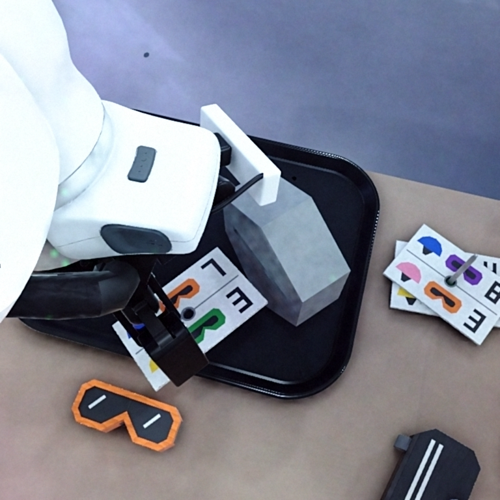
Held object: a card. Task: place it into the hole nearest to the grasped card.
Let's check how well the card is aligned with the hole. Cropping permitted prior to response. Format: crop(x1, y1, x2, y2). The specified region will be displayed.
crop(30, 160, 330, 460)
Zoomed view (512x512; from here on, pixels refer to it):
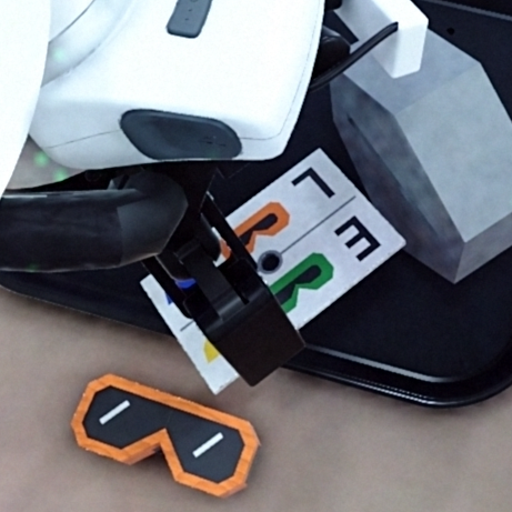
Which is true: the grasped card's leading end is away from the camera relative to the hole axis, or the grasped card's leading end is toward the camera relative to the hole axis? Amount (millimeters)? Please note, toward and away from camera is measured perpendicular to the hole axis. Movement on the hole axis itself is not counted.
Unclear from this view: somewhere between 9.0 mm away and 19.0 mm away. I'd look again from closer, or from another side.
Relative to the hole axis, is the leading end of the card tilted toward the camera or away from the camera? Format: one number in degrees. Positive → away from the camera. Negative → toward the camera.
-2
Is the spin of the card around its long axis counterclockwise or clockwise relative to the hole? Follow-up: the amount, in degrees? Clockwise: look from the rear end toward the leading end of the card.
counterclockwise, 13°
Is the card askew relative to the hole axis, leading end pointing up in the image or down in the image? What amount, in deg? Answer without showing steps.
up, 5°
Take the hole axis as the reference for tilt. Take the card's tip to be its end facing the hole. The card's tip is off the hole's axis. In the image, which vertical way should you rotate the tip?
Down
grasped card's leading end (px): (361, 194)
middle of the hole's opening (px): (391, 174)
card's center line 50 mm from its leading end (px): (279, 256)
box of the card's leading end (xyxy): [319, 148, 406, 243]
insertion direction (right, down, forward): [0.83, -0.51, 0.23]
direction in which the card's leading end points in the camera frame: [0.78, -0.59, 0.19]
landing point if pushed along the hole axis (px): (386, 177)
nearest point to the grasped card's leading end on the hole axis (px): (364, 191)
